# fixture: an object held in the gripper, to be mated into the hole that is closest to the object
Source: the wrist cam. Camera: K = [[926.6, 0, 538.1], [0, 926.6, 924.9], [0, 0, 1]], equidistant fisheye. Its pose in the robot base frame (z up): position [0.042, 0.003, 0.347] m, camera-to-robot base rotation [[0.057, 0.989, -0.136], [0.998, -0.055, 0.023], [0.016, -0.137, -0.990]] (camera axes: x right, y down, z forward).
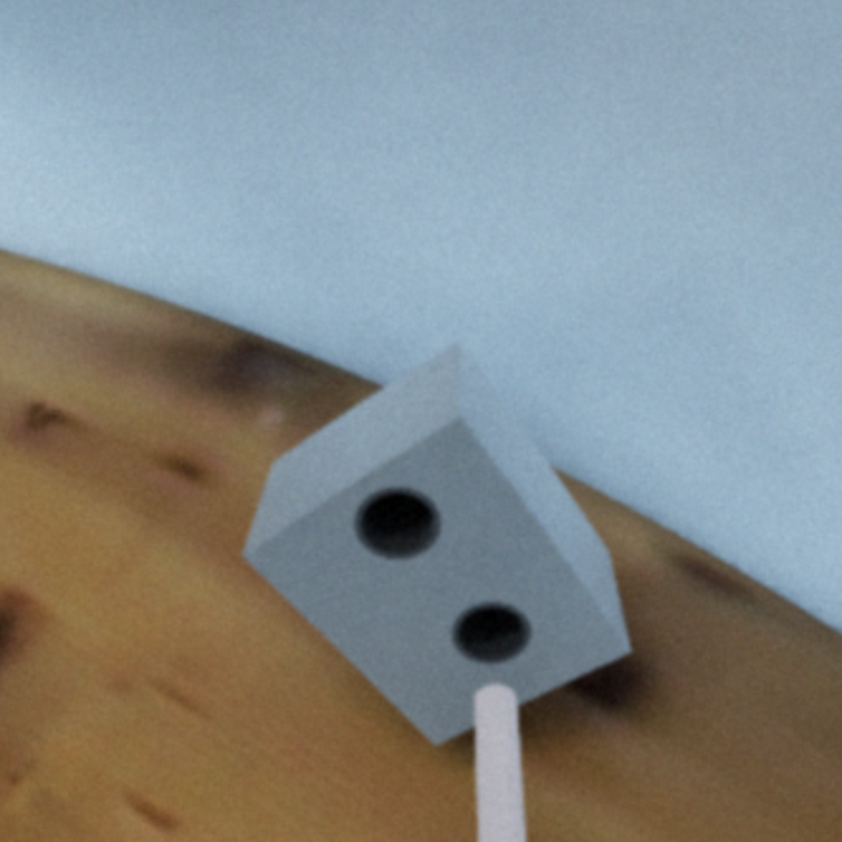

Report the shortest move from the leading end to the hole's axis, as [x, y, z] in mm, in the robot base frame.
[3.3, -0.2, -6.8]
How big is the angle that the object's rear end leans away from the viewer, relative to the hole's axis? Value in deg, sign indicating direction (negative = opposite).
3
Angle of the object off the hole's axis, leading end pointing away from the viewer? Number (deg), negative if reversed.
-3
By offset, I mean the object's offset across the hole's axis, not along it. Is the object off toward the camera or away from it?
toward
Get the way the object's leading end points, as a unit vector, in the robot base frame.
[-0.92, 0.00, -0.39]
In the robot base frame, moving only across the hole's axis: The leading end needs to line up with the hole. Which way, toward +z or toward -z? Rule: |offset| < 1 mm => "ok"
-z
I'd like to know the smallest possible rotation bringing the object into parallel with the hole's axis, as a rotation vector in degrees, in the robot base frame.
[0, -3, 0]
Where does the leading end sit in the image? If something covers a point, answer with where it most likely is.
(495, 697)
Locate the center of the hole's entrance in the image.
(491, 633)
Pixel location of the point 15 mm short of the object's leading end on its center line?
(498, 762)
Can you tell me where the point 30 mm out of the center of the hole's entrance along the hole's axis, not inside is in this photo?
(496, 738)
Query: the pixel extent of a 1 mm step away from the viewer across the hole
3.9
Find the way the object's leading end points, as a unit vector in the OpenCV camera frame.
[-0.06, -0.86, 0.51]
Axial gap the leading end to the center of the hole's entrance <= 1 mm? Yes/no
no
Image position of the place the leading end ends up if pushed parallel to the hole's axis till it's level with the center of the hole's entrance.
(490, 603)
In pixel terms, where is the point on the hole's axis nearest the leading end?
(496, 728)
